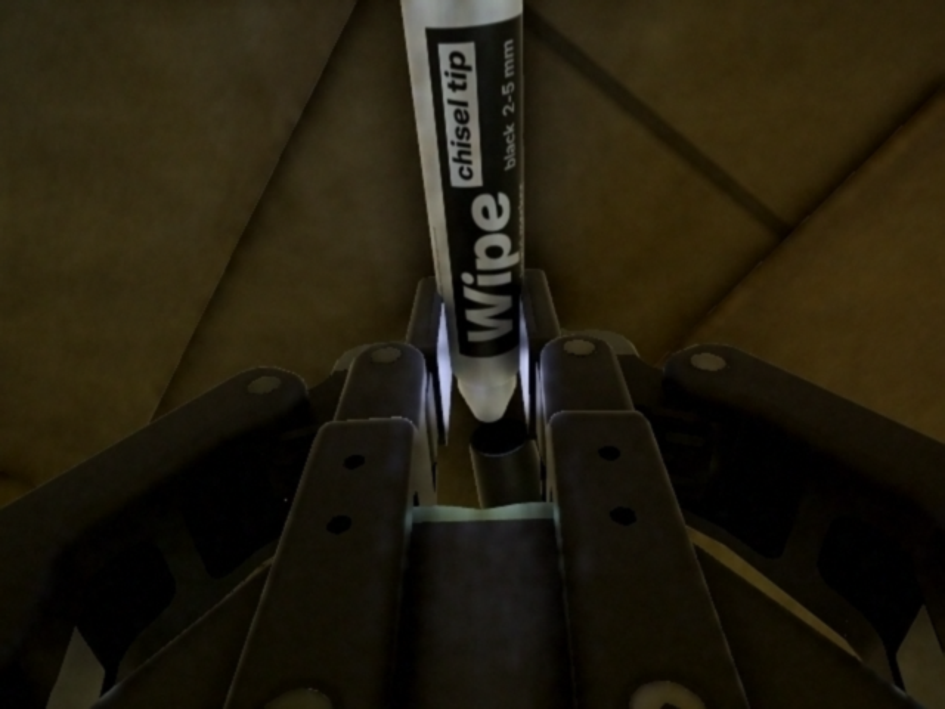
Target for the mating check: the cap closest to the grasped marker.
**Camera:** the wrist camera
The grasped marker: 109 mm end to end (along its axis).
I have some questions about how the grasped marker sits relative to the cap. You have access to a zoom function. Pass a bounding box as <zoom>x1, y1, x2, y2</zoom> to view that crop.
<zoom>320, 190, 630, 500</zoom>
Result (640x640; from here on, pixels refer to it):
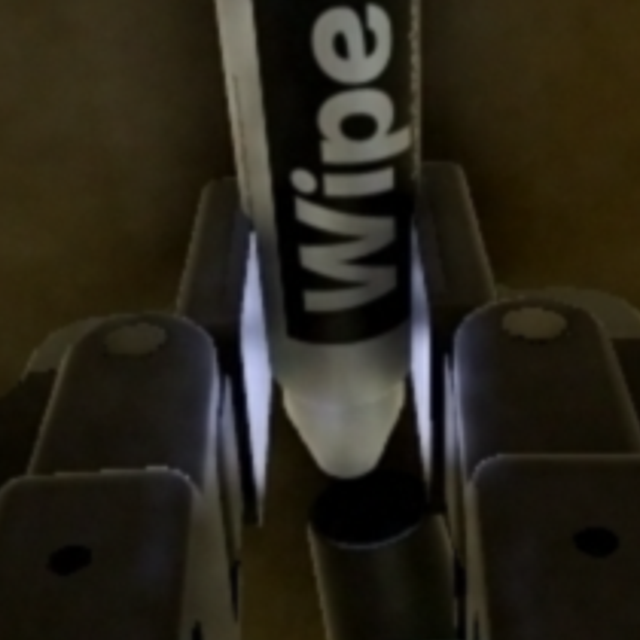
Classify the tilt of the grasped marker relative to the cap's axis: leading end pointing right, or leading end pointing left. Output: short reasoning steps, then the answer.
Leading end at (347, 453)
50 mm back along its center line: (324, 102)
If it were straight, that would be at (255, 76)
The difference has a component of 59.6 px right
At about 9.86 px/mm, that's 59.6 / 9.86 = 6.0 mm
Its back end leans asin(6.0 / 50) = 7° that way, so its leading end points left
Answer: left
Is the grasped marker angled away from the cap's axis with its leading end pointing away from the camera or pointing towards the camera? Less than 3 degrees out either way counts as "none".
away
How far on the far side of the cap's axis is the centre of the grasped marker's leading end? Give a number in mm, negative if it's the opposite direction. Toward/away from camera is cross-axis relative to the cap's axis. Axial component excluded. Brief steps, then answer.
Leading end at (347, 453), cap at (370, 505)
Gap along the axis ≈ 5.0 mm
Pushed straight in, it lands at (355, 484)
Its miss has a component of 23.1 px away from the camera
Scale that way ≈ 4.9 px/mm
Offset = 23.1 / 4.9 = 4.7 mm
Answer: 4.7
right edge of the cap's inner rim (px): (427, 491)
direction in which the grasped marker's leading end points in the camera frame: [0.06, 0.75, 0.65]
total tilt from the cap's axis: 13 degrees
